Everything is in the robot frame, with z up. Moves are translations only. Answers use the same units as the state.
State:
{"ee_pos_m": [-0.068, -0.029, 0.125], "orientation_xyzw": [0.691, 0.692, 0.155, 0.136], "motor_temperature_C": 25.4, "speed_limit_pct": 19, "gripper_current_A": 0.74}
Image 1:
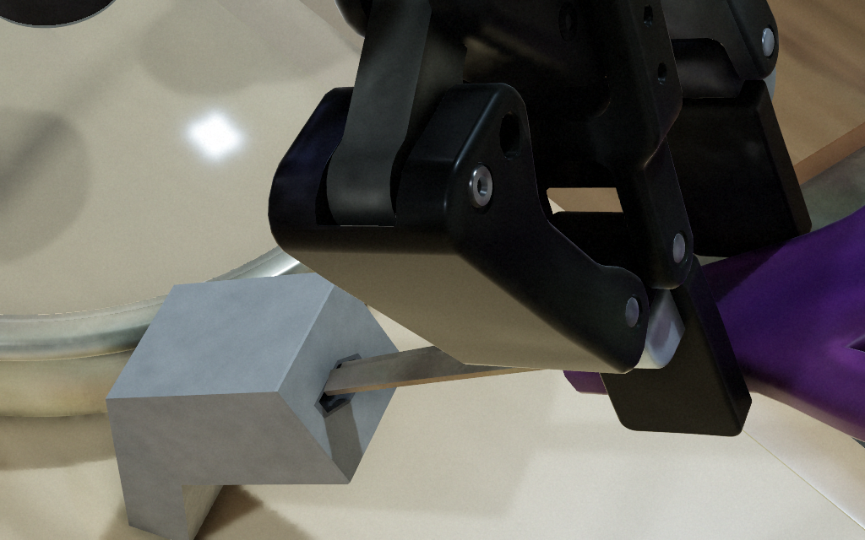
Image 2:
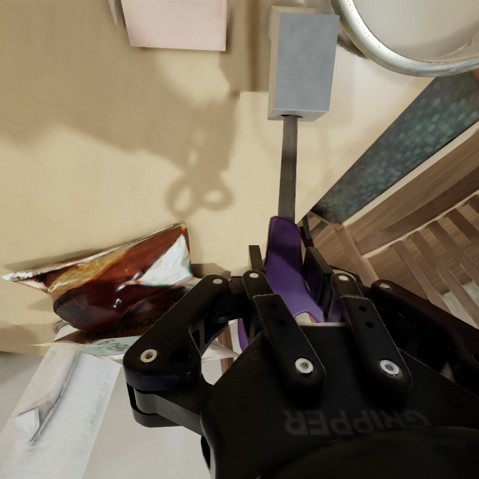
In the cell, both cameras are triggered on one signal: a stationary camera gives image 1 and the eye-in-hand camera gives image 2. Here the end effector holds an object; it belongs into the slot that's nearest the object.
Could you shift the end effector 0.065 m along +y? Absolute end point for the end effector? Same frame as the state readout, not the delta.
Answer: [-0.068, 0.036, 0.125]
